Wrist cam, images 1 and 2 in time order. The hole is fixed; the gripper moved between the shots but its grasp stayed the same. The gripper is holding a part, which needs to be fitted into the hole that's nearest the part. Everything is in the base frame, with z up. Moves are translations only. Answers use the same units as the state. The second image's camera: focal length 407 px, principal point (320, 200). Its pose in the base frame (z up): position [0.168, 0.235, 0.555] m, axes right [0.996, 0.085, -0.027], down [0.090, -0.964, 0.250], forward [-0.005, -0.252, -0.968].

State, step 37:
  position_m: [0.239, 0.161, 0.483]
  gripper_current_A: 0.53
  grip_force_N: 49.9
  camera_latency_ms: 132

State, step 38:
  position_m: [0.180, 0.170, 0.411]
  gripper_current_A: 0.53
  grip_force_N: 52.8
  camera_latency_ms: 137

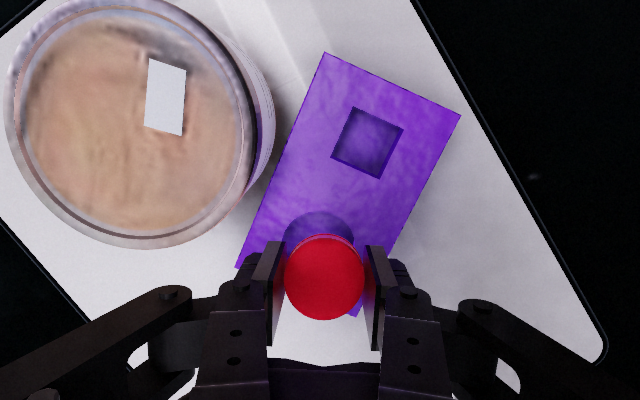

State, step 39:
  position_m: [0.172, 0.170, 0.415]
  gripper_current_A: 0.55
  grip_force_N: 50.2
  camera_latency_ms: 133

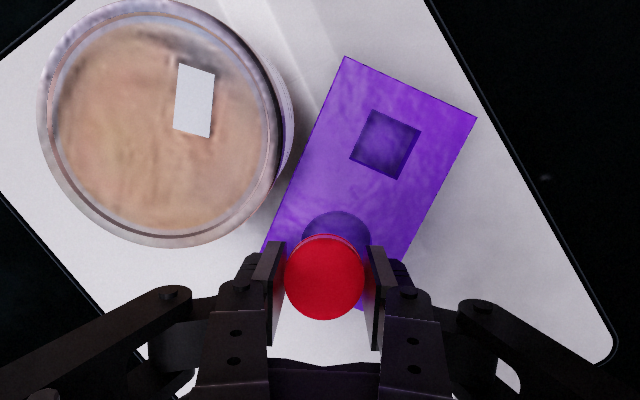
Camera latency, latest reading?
133 ms
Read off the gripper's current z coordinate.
0.415 m
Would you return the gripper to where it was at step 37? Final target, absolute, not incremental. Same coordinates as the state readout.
[0.239, 0.161, 0.483]
